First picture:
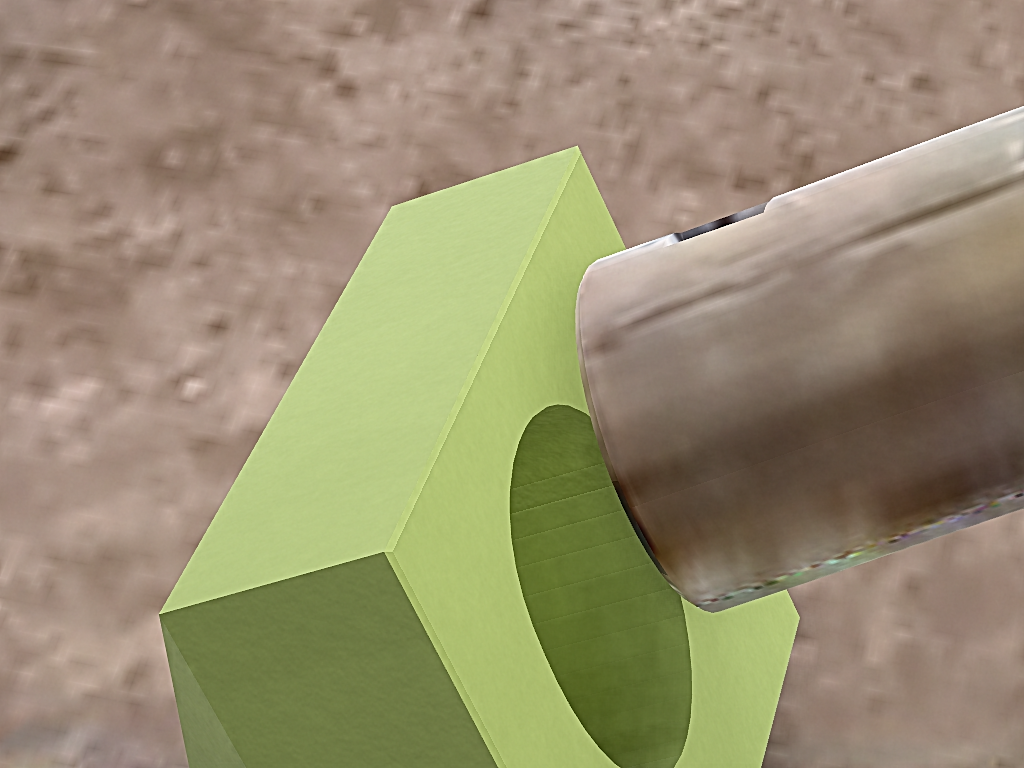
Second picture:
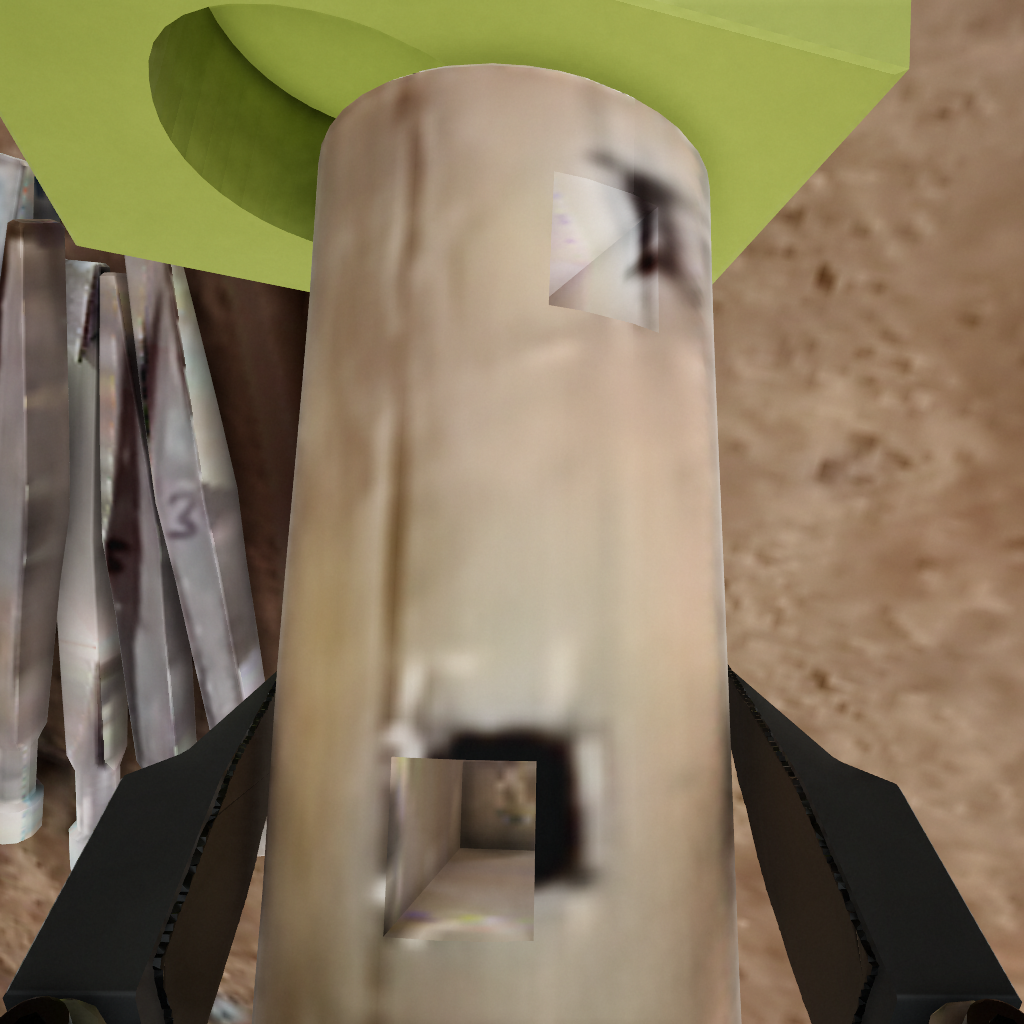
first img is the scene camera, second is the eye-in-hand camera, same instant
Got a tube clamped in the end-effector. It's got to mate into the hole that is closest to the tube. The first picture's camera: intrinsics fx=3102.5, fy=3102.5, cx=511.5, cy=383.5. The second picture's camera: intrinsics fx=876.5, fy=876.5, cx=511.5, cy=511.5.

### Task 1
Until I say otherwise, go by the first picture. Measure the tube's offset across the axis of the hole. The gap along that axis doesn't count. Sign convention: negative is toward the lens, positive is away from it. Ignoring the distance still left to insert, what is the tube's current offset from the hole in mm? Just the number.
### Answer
20.5
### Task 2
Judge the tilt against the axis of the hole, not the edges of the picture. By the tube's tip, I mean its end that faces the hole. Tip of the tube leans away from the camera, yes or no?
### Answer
No
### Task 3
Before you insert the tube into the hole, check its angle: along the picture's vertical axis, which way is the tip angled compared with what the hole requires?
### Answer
Down
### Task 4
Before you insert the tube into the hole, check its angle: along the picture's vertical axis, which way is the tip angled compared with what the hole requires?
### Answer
Down
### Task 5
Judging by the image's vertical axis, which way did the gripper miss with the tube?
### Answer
Up
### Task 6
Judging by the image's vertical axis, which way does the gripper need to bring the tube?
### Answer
Down
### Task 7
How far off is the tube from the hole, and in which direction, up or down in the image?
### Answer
22.7 mm up
